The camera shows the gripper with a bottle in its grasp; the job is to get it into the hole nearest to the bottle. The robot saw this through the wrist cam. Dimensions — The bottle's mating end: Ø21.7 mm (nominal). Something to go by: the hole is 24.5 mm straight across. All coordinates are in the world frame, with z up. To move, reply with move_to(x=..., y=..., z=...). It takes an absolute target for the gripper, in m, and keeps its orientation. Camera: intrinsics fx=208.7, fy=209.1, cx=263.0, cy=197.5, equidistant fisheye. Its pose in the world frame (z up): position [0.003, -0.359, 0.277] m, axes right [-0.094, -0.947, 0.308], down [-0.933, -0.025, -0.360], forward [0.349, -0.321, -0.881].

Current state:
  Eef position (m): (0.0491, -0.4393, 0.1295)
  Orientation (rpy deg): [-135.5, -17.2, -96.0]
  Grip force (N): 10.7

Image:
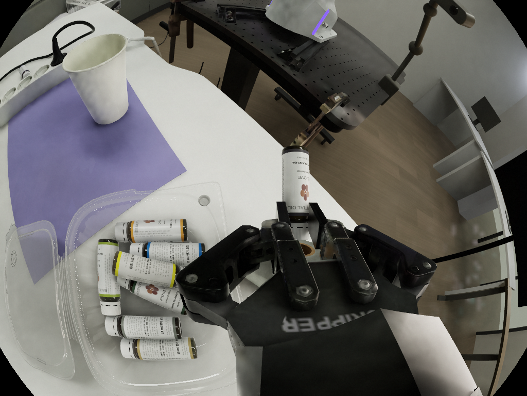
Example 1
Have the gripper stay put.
move_to(x=0.0491, y=-0.4393, z=0.1295)
